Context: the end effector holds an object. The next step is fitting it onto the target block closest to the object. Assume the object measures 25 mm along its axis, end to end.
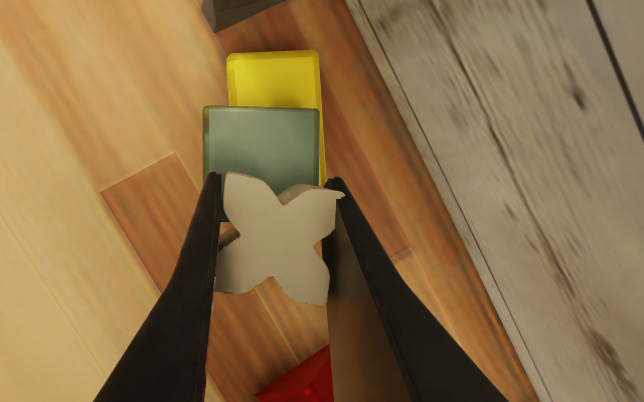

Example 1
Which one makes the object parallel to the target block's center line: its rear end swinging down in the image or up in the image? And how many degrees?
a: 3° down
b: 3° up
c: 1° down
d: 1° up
a
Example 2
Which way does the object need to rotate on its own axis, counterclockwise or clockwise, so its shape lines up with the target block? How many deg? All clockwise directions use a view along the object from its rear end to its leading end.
Counterclockwise, 9°
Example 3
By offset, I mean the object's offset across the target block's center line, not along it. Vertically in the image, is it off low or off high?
Low
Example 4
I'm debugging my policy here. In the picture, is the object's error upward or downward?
Downward
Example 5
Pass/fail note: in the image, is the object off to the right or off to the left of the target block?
Off to the right
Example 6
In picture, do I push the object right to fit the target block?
No
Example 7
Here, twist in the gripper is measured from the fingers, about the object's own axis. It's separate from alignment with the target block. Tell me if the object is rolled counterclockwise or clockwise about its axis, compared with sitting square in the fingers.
Clockwise
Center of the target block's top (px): [262, 165]
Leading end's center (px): [268, 227]
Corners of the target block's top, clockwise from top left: [202, 104], [321, 108], [319, 222], [203, 223]
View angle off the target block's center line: 5°
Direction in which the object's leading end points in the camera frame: [-0.17, -0.07, 0.98]
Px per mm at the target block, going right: 3.9
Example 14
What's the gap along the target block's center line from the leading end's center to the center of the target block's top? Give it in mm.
Can't tell exactly when looking along the axis: probably 2 to 18 mm. A side view would help.
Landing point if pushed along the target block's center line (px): [267, 224]
